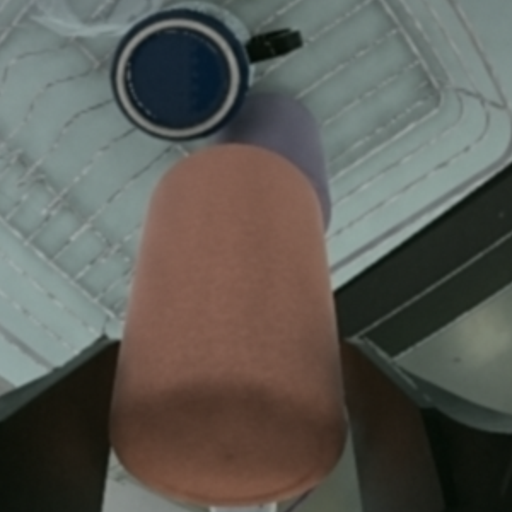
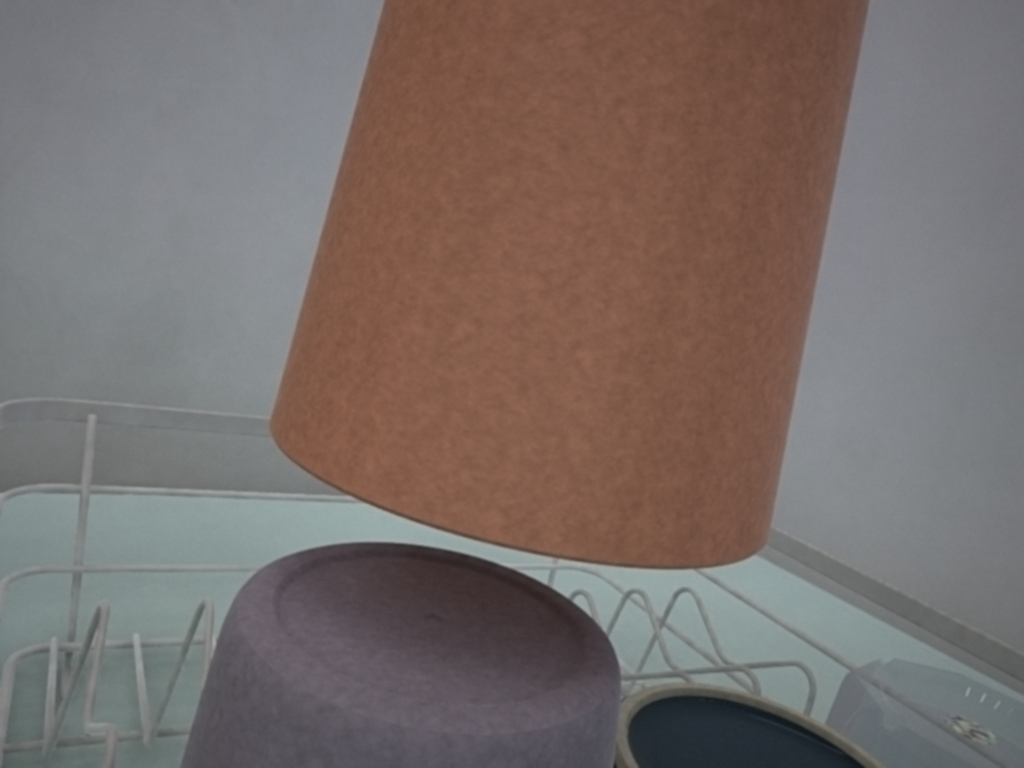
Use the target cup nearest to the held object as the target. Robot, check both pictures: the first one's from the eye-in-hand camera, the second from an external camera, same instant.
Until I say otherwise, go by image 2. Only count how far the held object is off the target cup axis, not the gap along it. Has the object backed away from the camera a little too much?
Yes
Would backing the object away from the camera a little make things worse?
Yes
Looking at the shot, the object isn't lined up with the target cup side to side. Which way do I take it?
Left
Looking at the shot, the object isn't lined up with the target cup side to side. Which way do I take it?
Left
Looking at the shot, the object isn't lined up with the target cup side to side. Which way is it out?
Right
